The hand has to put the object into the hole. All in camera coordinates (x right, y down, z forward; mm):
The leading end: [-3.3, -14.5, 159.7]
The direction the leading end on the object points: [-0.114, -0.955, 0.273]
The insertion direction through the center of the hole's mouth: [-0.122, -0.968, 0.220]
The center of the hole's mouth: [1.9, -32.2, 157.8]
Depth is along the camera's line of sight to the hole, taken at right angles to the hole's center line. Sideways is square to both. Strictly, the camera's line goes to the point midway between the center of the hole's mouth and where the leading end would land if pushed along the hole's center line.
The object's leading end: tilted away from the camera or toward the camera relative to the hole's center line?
Away

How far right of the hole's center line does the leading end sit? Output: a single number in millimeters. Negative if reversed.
-8

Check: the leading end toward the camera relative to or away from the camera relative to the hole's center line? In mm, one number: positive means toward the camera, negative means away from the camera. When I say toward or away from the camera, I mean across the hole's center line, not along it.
-5
